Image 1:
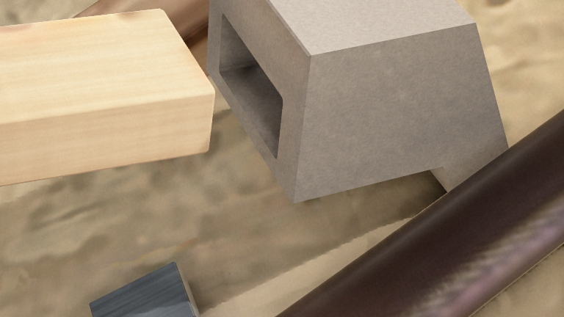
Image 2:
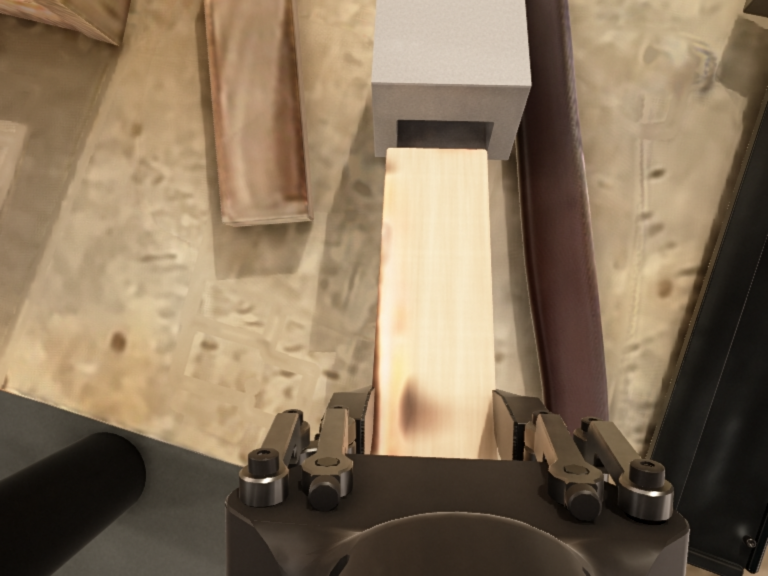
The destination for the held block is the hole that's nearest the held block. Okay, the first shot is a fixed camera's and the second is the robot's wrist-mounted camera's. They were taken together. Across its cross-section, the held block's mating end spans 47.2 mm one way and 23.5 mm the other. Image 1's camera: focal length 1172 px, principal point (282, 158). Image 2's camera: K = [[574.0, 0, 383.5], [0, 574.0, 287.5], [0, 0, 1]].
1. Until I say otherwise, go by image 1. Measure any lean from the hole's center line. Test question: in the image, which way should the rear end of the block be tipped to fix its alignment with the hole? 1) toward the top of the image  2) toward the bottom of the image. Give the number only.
2
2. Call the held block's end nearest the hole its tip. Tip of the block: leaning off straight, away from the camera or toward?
Away
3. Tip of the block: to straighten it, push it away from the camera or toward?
Toward
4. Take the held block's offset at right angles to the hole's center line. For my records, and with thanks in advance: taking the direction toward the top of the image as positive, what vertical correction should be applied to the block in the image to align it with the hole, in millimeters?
-5.9 mm
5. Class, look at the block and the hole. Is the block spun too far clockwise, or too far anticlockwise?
anticlockwise
